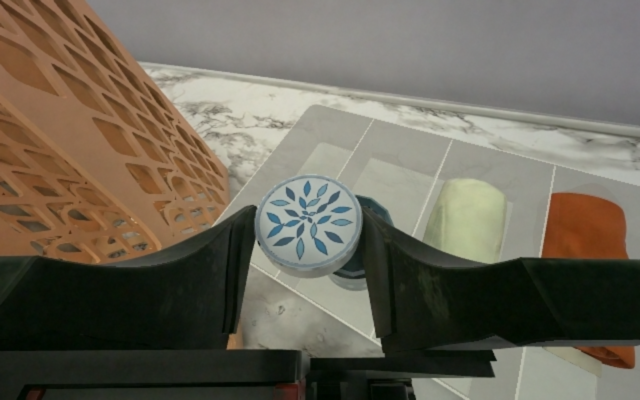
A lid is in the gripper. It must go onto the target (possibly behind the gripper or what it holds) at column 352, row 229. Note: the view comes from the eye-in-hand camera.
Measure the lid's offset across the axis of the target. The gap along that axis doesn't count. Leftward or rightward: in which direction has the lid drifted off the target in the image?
Leftward

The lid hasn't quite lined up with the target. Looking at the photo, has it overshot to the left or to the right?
It has overshot to the left.

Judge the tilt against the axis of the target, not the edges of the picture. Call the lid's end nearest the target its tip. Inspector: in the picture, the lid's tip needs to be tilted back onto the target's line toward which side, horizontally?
Right
